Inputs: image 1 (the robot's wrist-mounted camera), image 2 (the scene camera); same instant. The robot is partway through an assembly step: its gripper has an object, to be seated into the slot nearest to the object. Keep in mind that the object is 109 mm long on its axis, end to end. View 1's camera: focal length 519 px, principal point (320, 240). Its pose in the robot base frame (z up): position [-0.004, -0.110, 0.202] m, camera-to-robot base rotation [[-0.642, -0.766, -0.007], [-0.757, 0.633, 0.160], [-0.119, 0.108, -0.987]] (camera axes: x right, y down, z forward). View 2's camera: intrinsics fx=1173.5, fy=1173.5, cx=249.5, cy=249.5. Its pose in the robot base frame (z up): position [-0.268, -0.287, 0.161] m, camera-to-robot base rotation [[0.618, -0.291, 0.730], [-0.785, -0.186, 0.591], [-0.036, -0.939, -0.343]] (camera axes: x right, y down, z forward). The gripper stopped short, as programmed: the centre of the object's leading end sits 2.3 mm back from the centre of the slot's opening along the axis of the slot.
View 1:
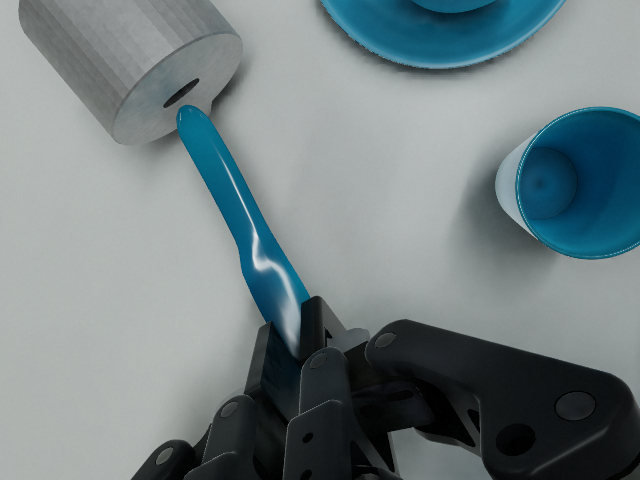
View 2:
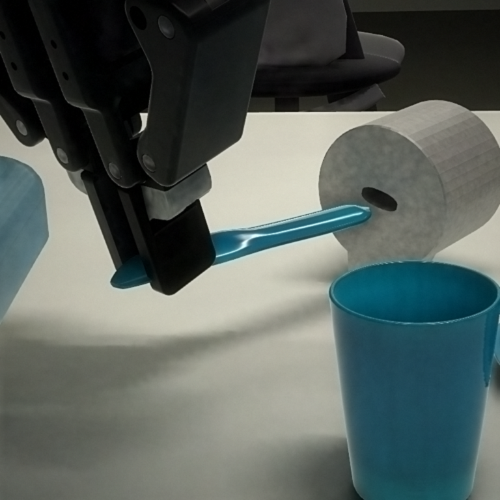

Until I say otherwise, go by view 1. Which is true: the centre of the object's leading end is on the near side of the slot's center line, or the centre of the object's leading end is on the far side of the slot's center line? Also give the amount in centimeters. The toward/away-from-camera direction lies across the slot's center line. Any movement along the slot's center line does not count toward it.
0.4 cm to the far side

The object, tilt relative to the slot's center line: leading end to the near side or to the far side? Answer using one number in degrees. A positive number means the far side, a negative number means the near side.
+1

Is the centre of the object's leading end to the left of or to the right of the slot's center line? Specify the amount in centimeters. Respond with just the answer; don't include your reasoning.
0.2 cm left

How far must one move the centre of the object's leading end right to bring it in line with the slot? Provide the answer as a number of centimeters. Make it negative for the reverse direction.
+0.2

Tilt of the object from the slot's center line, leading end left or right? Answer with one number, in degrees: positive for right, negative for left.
+12

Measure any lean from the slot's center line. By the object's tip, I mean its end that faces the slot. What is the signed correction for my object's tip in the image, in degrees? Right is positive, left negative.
-12°

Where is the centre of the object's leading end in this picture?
(183, 106)

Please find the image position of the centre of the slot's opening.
(181, 93)

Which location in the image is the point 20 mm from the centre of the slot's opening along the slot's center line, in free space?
(221, 140)

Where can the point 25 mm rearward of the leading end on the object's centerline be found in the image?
(219, 173)

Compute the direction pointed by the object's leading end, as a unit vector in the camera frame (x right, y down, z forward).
[-0.47, -0.88, 0.01]

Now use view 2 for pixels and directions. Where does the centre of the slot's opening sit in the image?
(379, 199)

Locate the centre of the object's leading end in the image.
(368, 209)

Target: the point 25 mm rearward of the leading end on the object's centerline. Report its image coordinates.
(315, 223)

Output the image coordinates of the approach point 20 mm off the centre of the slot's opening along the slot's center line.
(346, 214)

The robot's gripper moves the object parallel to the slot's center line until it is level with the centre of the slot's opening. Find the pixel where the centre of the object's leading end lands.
(371, 208)

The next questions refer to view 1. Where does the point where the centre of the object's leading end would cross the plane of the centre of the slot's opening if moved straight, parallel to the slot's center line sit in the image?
(179, 101)

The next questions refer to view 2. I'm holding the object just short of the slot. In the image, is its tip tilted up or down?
Down

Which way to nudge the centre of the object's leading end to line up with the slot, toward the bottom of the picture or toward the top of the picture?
up

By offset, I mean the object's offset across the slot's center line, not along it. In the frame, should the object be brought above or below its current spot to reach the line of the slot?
Above
